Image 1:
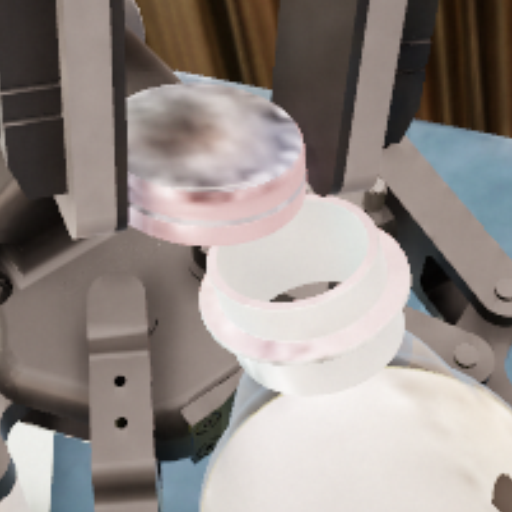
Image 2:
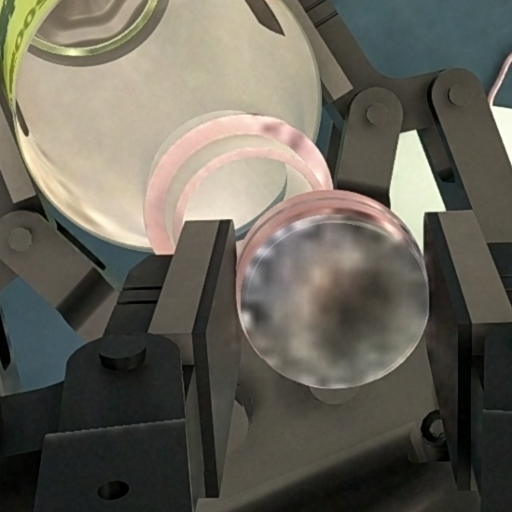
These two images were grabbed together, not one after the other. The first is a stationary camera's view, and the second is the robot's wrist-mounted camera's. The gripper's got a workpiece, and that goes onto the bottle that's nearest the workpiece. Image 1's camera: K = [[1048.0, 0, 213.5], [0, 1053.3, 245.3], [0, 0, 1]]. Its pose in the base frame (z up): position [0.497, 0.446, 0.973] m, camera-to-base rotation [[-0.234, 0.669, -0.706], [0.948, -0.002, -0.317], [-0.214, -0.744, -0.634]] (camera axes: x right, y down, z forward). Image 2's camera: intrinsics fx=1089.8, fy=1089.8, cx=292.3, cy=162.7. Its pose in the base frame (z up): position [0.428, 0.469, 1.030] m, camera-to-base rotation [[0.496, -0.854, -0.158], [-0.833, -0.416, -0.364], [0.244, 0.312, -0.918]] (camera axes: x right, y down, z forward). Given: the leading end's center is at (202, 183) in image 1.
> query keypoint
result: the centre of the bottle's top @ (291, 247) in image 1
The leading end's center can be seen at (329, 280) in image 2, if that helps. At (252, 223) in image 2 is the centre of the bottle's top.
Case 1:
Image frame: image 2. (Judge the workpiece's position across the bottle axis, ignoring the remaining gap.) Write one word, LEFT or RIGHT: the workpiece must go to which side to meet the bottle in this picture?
LEFT

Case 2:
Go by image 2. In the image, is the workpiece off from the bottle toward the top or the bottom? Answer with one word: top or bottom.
bottom

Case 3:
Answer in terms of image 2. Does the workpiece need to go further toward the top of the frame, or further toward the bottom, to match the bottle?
Further toward the top

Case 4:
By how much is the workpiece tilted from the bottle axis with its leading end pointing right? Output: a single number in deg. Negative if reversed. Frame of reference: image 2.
16

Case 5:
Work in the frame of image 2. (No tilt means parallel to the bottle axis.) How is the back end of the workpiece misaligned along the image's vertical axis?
Tilted up

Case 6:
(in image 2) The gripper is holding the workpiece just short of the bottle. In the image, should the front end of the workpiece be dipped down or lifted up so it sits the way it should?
up
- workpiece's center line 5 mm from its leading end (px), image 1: (204, 152)
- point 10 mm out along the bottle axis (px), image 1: (279, 192)
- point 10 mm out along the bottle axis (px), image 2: (266, 248)
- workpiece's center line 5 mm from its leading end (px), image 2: (330, 293)
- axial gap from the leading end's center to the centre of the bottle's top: 12.1 mm
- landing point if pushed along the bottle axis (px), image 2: (308, 248)
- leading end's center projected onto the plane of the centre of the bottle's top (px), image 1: (221, 248)

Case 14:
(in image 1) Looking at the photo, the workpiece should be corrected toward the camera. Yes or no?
Yes

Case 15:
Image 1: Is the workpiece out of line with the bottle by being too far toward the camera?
No
